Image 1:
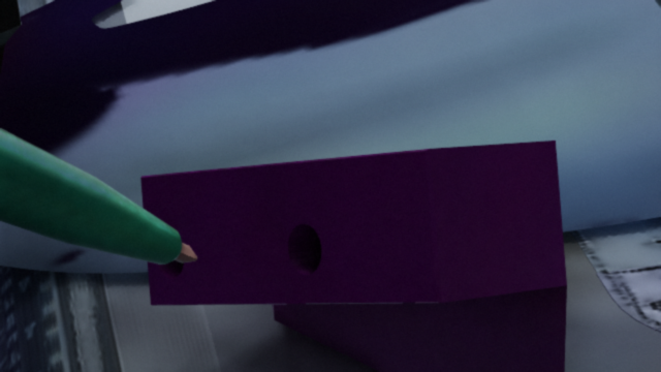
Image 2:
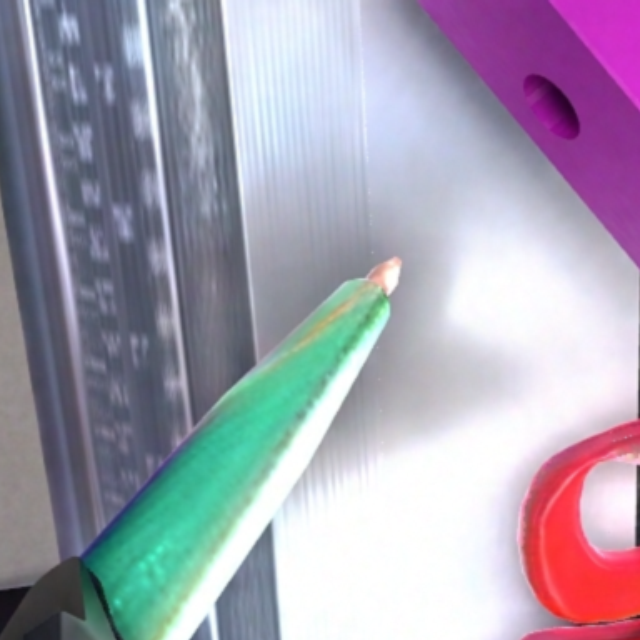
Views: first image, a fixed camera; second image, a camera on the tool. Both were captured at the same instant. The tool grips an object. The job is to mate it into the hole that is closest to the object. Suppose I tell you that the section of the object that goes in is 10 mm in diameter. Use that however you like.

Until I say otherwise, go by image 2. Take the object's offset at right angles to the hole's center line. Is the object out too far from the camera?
No
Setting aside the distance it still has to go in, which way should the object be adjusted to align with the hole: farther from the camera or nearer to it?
Farther
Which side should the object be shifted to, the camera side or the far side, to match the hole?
The far side, 1 mm.
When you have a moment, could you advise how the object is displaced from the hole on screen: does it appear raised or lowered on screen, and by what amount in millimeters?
Lowered, 3 mm
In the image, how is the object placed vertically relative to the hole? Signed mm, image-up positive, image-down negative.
-3 mm
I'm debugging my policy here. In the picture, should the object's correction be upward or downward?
Upward
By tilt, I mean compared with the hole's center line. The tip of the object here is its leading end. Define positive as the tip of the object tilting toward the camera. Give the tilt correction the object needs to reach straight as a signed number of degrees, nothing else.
21
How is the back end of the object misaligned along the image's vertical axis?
Tilted down
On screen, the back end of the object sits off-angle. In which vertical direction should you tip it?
Up
